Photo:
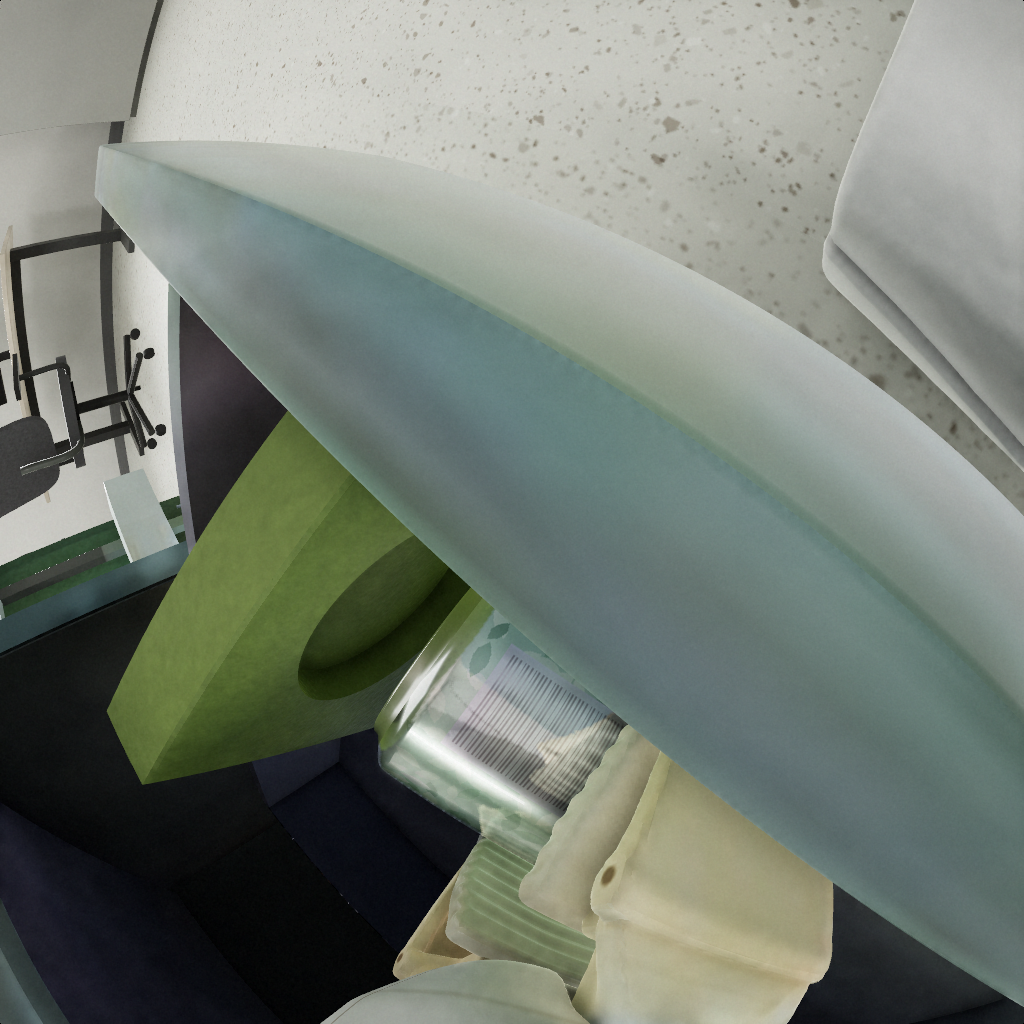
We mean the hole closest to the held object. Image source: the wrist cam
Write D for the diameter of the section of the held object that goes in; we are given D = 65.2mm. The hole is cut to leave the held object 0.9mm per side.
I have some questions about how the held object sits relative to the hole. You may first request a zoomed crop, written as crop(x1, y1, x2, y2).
crop(140, 370, 670, 900)
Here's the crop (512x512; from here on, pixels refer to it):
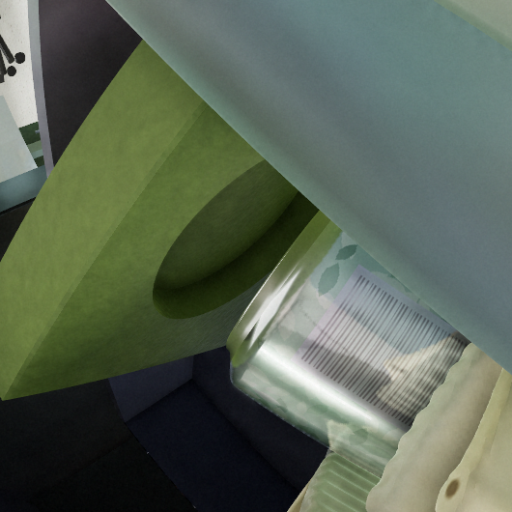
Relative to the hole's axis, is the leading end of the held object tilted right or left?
left
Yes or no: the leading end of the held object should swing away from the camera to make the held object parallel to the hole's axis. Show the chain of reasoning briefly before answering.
If it were straight, the held object would be seen about 74° from end-on
It's seen about 86° from end-on
Its rear end leans 86 - 74 = 12° away from the camera, so its leading end points towards the camera
=> yes
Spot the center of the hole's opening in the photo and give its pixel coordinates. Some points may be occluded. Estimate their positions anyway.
[254, 237]
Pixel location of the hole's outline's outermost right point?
[340, 157]
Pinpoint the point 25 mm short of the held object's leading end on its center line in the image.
[357, 324]
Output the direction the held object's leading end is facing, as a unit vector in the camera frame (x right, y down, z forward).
[-0.82, -0.57, 0.09]
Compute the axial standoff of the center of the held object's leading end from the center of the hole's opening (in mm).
11.9
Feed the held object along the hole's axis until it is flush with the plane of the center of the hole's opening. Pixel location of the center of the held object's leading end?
[252, 240]
